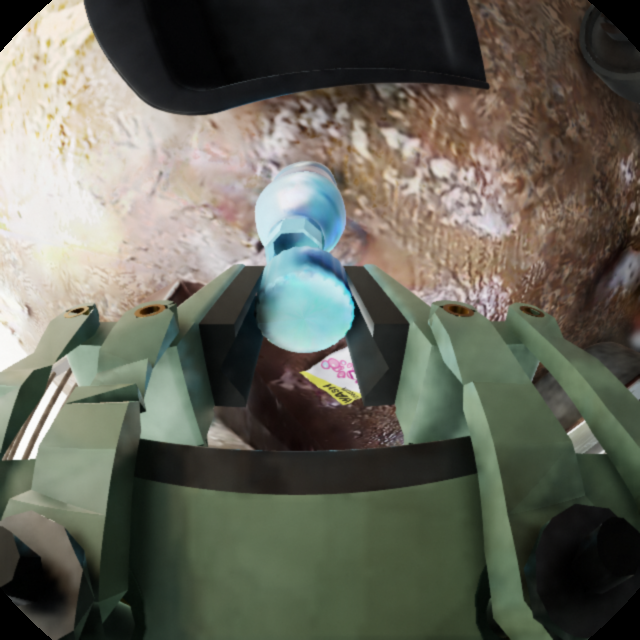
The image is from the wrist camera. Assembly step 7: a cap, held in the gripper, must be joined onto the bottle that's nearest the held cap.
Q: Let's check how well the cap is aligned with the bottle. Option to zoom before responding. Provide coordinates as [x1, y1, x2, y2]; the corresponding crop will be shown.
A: [240, 190, 390, 340]
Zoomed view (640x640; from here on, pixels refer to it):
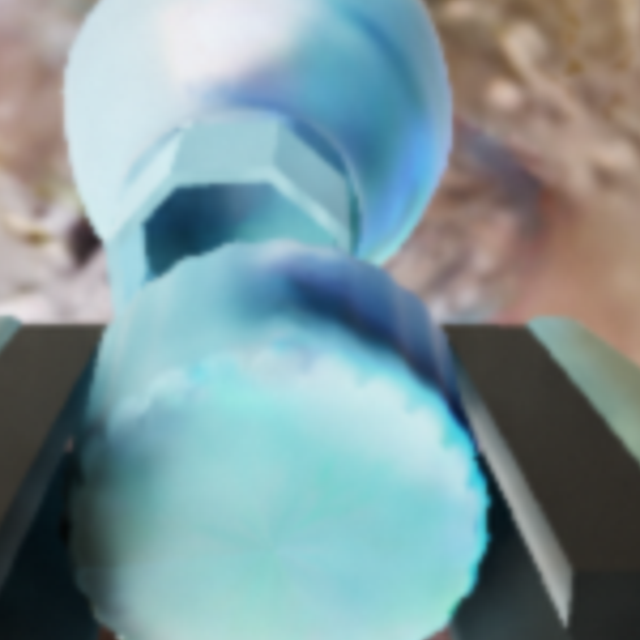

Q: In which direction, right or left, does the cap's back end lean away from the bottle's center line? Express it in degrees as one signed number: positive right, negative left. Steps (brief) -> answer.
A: Leading end at (275, 409)
10 mm back along its center line: (275, 474)
If it were straight, that would be at (272, 474)
The difference has a component of 3.0 px right
At about 12.91 px/mm, that's 3.0 / 12.91 = 0.2 mm
Its back end leans asin(0.2 / 10) = 1° that way, so its leading end points left
Answer: 1

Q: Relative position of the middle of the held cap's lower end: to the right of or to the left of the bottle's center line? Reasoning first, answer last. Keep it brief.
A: Leading end at (275, 409), bottle at (230, 283)
Gap along the axis ≈ 25.3 mm
Pushed straight on, it lands at (281, 285)
Its miss has a component of 50.4 px right
Scale that way ≈ 9.81 px/mm
Offset = 50.4 / 9.81 = 5.1 mm
Answer: right

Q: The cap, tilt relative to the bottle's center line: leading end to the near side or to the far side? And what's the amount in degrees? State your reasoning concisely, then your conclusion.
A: Leading end at (275, 409)
10 mm back along its center line: (275, 474)
If it were straight, that would be at (272, 474)
The difference has a component of 0.0 px to the near side
At about 10.81 px/mm, that's 0.0 / 10.81 = 0.0 mm
Its back end leans asin(0.0 / 10) = 0° that way
Answer: 0°
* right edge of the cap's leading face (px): (460, 424)
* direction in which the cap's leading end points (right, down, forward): [-0.05, -0.60, 0.80]
